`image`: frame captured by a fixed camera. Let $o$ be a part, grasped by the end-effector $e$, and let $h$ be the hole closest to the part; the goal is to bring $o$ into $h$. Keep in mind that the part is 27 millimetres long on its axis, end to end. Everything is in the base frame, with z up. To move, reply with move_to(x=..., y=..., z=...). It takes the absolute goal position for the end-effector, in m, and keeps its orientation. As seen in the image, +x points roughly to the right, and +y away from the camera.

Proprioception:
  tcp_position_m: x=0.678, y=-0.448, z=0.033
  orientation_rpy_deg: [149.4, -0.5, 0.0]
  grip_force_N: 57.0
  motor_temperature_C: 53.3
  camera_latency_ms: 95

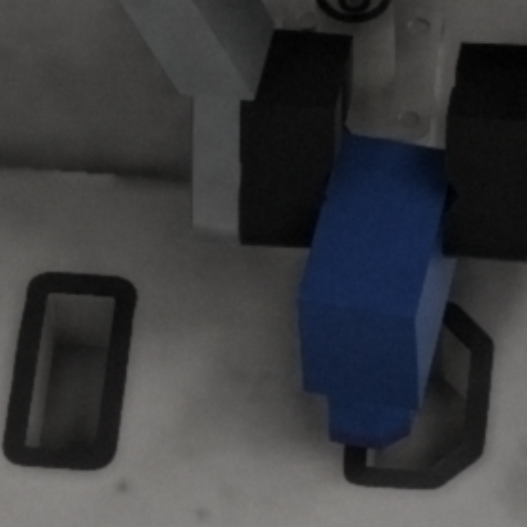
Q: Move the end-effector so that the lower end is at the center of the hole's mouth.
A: move_to(x=0.681, y=-0.447, z=0.030)
